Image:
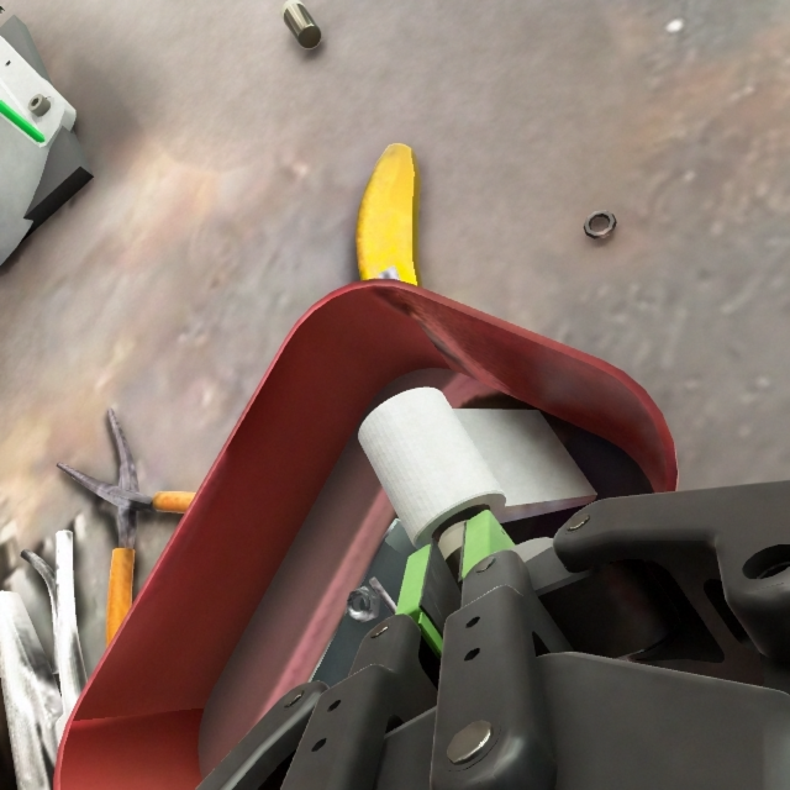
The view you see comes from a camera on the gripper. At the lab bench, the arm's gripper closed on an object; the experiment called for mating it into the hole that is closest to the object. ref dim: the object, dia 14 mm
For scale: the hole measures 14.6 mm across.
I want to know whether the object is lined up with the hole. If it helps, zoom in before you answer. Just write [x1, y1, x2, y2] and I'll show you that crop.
[390, 450, 520, 580]
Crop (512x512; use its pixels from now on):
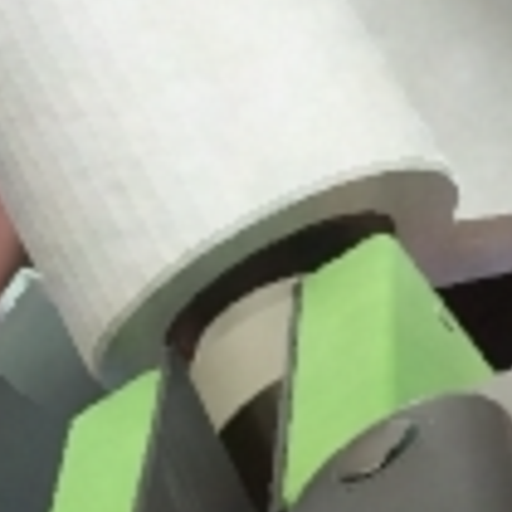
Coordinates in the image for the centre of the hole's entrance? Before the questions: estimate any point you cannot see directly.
[281, 288]
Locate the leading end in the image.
[271, 321]
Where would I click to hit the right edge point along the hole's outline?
[381, 231]
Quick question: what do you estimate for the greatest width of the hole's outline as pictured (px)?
227
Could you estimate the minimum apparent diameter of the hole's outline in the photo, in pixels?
75
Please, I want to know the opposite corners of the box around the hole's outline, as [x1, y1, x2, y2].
[179, 221, 380, 352]
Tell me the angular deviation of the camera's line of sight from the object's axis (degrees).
65.8
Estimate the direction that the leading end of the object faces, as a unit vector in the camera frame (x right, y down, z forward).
[-0.36, -0.72, 0.59]
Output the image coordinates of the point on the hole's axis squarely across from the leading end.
[298, 319]
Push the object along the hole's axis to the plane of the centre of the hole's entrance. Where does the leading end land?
[253, 289]
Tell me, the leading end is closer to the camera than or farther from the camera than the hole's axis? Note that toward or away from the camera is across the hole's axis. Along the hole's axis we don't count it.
closer
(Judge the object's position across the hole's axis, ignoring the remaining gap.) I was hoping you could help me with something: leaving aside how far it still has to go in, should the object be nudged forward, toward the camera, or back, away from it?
back
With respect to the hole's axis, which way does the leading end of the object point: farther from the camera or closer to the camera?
farther
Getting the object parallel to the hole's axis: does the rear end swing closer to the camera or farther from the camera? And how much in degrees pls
6.0 degrees farther
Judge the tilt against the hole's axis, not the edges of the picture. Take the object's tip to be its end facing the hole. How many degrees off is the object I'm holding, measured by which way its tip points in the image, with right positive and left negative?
2.4°
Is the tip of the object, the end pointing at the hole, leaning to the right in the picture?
Yes
